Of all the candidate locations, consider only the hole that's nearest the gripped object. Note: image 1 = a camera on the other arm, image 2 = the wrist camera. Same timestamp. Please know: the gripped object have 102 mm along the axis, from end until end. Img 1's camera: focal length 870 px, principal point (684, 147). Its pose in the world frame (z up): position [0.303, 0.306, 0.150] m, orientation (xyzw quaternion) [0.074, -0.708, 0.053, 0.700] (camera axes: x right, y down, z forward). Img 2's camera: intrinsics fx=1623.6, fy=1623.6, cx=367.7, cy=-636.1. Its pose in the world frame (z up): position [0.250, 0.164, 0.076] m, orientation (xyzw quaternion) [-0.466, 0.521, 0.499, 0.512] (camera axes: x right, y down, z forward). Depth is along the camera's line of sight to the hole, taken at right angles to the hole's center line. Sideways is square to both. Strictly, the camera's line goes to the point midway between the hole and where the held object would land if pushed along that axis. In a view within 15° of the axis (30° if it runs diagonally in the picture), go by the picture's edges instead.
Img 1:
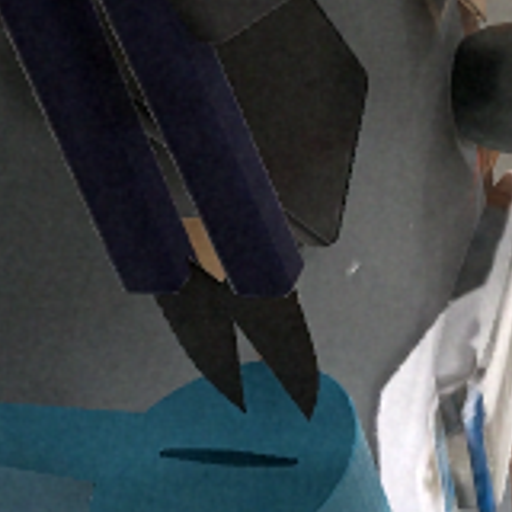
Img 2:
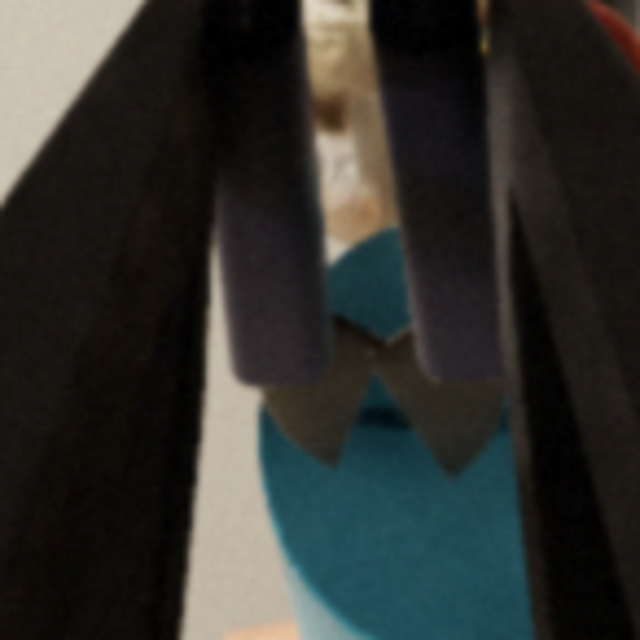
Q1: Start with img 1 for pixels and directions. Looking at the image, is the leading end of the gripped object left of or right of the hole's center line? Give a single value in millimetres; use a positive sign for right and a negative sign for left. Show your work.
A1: Leading end at (277, 417), hole at (228, 457)
Gap along the axis ≈ 3.0 mm
Pushed straight in, it lands at (282, 428)
Its miss has a component of 61.3 px right
Scale that way ≈ 7.06 px/mm
Offset = 61.3 / 7.06 = 8.7 mm
So: +8.7
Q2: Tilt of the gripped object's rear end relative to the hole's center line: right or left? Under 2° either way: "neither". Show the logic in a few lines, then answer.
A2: Leading end at (277, 417)
50 mm back along its center line: (176, 184)
If it were straight, that would be at (173, 186)
The difference has a component of 3.0 px right
At about 8.77 px/mm, that's 3.0 / 8.77 = 0.3 mm
Its rear end leans asin(0.3 / 50) = 0° that way
So: neither
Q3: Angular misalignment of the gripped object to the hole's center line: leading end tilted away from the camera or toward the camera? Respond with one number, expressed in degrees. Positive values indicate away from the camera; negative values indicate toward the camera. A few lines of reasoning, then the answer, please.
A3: If it were straight, the gripped object would be seen about 41° from end-on
It's seen about 41° from end-on
Its rear end leans 41 - 41 = 0°
So: 0
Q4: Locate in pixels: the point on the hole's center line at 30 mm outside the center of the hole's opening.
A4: (163, 335)
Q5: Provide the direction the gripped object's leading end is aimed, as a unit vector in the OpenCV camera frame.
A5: [-0.02, 0.80, 0.60]
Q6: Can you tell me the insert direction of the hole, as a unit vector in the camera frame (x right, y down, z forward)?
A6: [-0.01, 0.79, 0.61]
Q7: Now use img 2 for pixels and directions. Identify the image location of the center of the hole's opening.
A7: (457, 418)
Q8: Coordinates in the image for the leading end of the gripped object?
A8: (392, 475)
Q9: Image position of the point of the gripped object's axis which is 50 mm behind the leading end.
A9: (365, 246)
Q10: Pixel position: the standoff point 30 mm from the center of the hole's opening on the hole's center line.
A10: (452, 288)
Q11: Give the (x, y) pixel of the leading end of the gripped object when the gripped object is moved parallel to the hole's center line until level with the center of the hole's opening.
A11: (393, 486)
